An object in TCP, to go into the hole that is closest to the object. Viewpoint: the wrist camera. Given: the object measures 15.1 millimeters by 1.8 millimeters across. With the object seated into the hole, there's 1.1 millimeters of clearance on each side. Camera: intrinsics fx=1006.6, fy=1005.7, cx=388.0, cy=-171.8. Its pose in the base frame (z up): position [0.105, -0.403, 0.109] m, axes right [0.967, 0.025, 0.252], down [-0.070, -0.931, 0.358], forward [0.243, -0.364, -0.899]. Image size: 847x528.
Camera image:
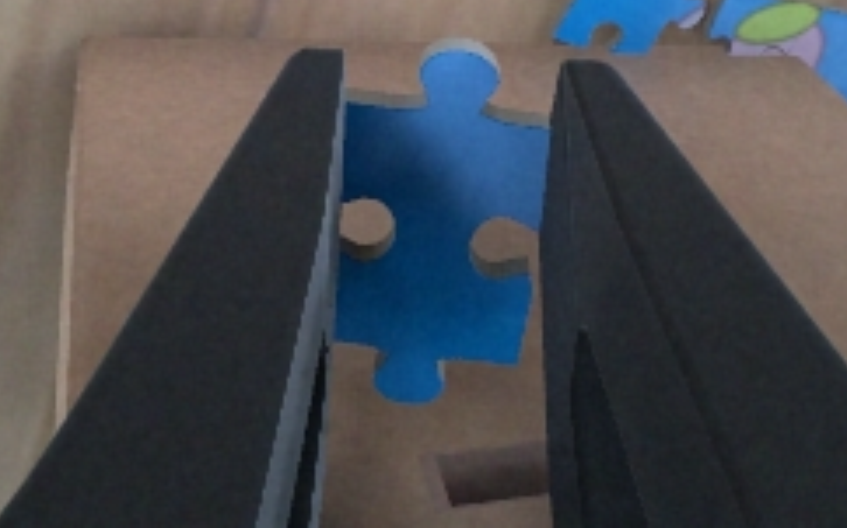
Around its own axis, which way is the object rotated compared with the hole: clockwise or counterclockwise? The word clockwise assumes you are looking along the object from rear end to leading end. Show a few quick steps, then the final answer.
Across its leading end, its midline runs from (372, 389) to (438, 398)
Matched to the hole, that would run from (373, 398) to (436, 389)
So it's rolled about 18° clockwise
Final answer: clockwise
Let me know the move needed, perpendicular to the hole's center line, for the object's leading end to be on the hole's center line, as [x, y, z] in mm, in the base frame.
[11.4, -1.8, 3.5]
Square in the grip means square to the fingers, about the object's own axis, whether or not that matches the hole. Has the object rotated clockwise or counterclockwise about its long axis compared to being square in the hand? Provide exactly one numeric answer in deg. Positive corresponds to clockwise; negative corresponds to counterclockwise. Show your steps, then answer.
Across its leading end, its midline runs from (372, 389) to (438, 398)
Square in the fingers, that would run from (372, 390) to (438, 397)
So it's rolled about 2° clockwise
Final answer: 2
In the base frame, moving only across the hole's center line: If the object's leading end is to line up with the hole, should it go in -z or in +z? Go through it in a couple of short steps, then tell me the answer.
Move right ≈ 11.6 mm, along [0.83, -0.13, 0.55]
Move away from the camera ≈ 3.4 mm, along [0.54, -0.09, -0.84]
z: 11.6 × 0.55 + 3.4 × -0.84 = 3.5 mm
Final answer: +z
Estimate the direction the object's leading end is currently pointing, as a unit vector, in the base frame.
[-0.11, -0.99, 0.02]
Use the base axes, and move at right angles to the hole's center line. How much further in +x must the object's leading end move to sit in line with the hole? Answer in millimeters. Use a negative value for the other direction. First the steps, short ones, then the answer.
Move right ≈ 11.6 mm, along [0.83, -0.13, 0.55]
Move away from the camera ≈ 3.4 mm, along [0.54, -0.09, -0.84]
x: 11.6 × 0.83 + 3.4 × 0.54 = 11.5 mm
Final answer: 11.5
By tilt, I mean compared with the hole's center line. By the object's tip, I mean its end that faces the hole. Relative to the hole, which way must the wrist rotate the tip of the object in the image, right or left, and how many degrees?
Left, 3 degrees
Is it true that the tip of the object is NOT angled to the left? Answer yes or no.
yes
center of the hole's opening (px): (548, 467)
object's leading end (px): (405, 393)
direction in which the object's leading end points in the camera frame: [-0.12, 0.94, 0.32]
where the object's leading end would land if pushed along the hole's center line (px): (393, 441)
